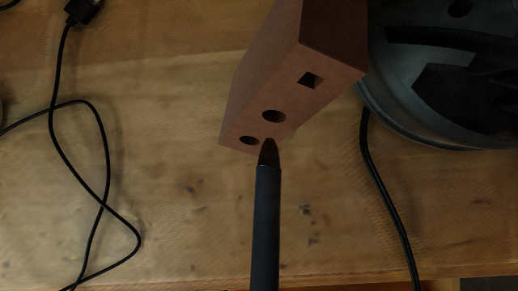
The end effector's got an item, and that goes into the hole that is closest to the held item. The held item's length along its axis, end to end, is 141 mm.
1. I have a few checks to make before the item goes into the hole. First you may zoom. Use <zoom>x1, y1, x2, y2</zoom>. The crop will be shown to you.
<zoom>190, 50, 380, 240</zoom>
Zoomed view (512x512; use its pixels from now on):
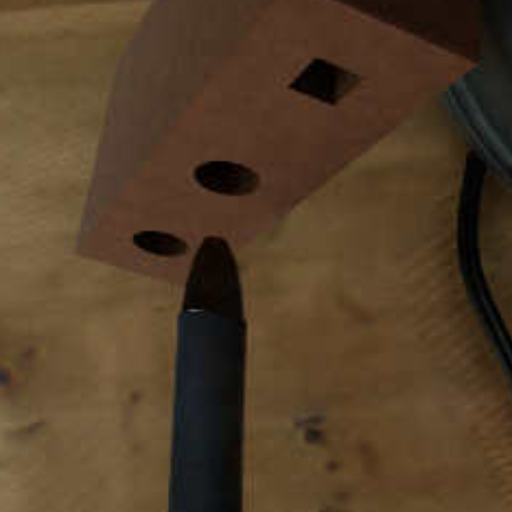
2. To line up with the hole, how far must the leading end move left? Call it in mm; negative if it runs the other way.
-1
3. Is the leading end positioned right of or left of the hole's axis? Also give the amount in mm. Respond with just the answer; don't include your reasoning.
1 mm left
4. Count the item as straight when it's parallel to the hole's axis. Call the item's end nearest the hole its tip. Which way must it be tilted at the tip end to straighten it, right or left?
right
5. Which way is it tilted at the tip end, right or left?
left
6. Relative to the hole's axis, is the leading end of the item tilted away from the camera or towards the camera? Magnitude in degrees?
7 degrees towards
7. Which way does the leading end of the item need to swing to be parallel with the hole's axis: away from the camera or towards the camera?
Away
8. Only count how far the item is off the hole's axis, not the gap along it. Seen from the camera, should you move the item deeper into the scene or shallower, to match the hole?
Deeper
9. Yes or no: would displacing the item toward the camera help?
No
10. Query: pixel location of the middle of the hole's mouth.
(227, 178)
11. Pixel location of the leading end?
(215, 237)
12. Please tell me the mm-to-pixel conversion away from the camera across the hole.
3.3
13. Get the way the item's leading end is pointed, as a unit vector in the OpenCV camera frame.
[0.05, -0.95, 0.31]
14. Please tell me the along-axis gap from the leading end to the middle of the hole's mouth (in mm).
12
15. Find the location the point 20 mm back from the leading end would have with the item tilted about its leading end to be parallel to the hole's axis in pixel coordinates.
(196, 364)
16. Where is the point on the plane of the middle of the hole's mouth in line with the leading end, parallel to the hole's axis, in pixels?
(224, 170)
